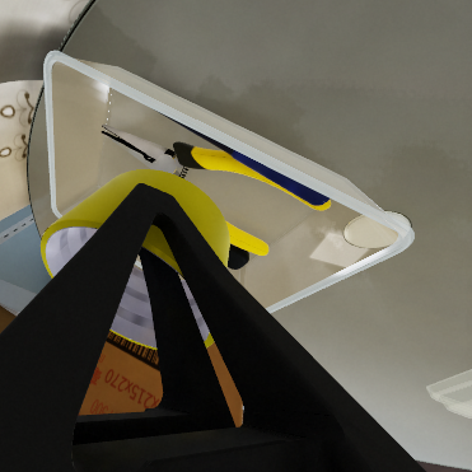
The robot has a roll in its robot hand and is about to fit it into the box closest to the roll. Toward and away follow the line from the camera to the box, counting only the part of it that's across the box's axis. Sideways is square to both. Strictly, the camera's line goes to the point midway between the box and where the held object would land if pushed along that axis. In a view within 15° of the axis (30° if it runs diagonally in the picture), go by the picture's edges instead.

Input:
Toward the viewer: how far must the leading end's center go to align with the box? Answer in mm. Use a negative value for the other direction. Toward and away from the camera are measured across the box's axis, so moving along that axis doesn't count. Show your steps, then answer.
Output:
Leading end at (155, 236), box at (164, 222)
Gap along the axis ≈ 2.6 mm
Pushed straight in, it lands at (157, 234)
Its miss has a component of 14.0 px away from the viewer
Scale that way ≈ 1.23 px/mm
Offset = 14.0 / 1.23 = 11.4 mm
Answer: 11.4

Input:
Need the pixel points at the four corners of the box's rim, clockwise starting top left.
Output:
(44, 53), (418, 241), (238, 326), (53, 214)

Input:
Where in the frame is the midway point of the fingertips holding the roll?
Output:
(146, 203)

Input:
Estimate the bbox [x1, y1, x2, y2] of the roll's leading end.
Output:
[97, 168, 229, 283]

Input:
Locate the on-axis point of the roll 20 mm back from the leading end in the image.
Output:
(142, 258)
